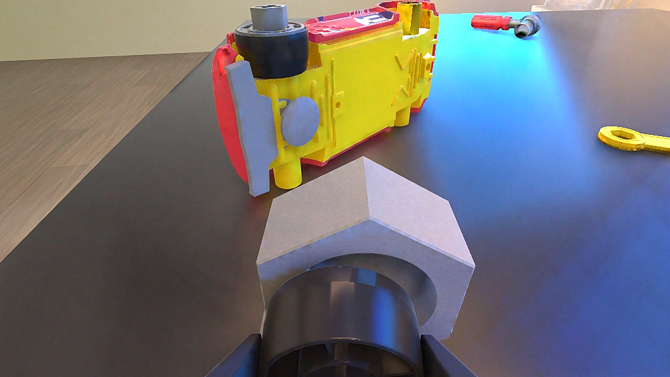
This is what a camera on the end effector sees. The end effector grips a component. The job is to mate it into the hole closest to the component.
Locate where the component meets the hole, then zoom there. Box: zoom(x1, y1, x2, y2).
zoom(160, 7, 530, 377)
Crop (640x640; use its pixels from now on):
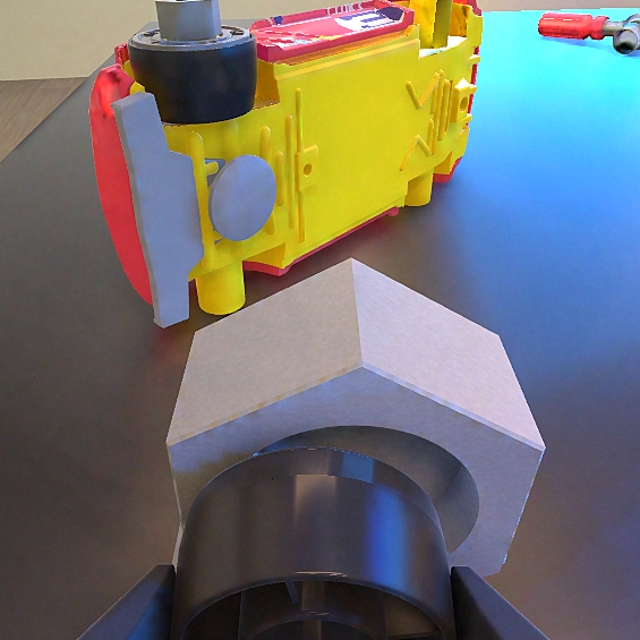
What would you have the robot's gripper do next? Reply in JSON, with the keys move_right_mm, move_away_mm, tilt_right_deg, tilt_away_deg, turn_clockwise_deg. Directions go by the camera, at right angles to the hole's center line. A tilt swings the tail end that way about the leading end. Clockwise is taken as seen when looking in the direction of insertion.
{"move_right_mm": 7.2, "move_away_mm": 0.1, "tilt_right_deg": 0, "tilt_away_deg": 3, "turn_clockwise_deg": 0}
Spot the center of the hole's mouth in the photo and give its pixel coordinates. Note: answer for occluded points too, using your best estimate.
(349, 515)
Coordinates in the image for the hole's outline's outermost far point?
(349, 585)
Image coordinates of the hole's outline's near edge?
(349, 425)
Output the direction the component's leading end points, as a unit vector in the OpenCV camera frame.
[0.01, -0.53, 0.85]
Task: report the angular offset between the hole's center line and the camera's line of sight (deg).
54°
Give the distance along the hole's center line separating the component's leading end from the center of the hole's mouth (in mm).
4.2 mm
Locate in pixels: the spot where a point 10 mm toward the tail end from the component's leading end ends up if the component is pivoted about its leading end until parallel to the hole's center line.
(312, 586)
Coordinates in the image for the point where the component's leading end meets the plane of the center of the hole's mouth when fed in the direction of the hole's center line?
(312, 515)
